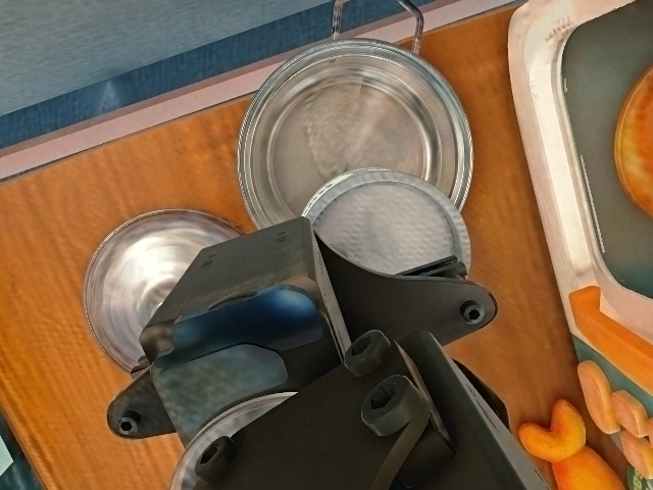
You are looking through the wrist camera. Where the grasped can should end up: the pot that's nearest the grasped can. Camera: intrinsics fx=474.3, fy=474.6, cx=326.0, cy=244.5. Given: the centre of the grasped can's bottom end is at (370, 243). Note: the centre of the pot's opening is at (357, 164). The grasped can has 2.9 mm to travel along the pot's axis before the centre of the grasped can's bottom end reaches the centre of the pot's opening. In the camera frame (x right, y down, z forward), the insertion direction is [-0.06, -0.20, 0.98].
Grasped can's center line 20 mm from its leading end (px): (378, 253)
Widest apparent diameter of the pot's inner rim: 234 px
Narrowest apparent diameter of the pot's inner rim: 227 px
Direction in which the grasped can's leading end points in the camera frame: [-0.06, -0.20, 0.98]
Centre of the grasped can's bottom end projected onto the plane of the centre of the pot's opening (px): (369, 242)
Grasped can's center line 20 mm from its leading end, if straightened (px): (378, 253)
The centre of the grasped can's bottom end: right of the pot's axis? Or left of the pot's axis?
Right
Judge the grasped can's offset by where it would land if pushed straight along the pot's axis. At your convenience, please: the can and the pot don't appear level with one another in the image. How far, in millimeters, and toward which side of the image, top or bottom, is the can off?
Toward the bottom, 34 mm
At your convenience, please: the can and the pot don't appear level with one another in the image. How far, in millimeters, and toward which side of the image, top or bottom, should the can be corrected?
Toward the top, 34 mm
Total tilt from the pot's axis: 1°
